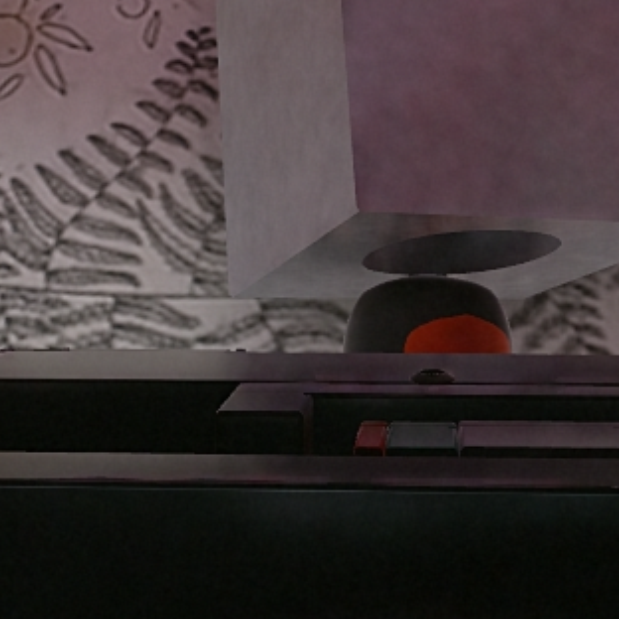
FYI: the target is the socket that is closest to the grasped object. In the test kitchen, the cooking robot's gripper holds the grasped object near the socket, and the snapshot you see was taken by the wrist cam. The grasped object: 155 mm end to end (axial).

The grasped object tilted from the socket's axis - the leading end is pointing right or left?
Right
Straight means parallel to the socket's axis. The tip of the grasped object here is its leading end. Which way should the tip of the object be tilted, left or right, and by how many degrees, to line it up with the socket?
Left, 4 degrees
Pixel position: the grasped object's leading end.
x=426, y=279
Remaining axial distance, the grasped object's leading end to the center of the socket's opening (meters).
0.0025 m
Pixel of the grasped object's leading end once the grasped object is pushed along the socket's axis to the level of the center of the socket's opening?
x=424, y=261
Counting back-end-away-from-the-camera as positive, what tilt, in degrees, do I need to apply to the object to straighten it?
2 degrees
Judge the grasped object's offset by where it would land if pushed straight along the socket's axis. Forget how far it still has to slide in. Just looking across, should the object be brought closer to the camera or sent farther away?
closer
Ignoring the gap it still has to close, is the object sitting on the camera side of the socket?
No
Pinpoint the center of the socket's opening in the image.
x=460, y=254
